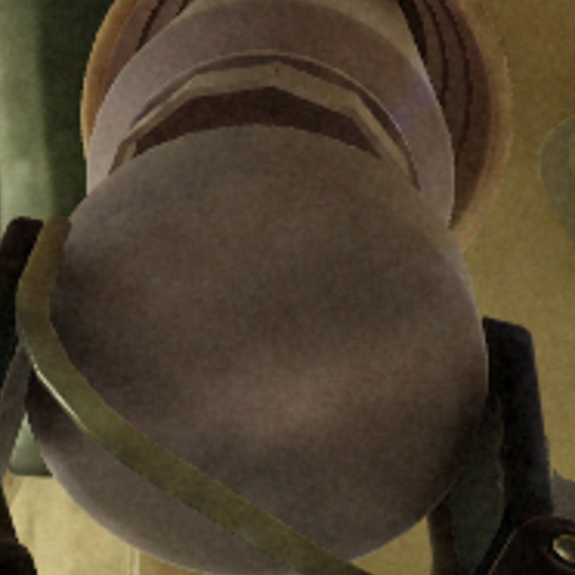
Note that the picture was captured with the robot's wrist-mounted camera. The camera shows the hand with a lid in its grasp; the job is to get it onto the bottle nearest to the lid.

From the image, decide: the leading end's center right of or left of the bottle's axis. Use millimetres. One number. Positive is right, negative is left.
3.1
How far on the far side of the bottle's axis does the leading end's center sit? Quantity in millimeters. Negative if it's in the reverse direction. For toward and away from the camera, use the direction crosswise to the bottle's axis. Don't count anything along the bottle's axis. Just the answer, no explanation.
2.1
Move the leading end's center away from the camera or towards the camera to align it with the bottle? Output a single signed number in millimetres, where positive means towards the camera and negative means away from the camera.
2.1
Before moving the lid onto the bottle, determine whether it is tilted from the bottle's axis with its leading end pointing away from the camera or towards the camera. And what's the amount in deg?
9.2 degrees towards
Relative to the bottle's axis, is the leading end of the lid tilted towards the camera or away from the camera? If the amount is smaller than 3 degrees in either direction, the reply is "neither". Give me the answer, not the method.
towards
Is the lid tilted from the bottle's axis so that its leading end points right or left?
left
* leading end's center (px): (256, 329)
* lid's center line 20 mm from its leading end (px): (250, 405)
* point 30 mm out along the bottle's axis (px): (240, 295)
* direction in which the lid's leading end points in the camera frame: [0.06, -0.45, 0.89]
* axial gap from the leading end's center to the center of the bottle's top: 36.9 mm
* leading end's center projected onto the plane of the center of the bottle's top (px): (270, 257)
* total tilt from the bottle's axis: 9.9 degrees
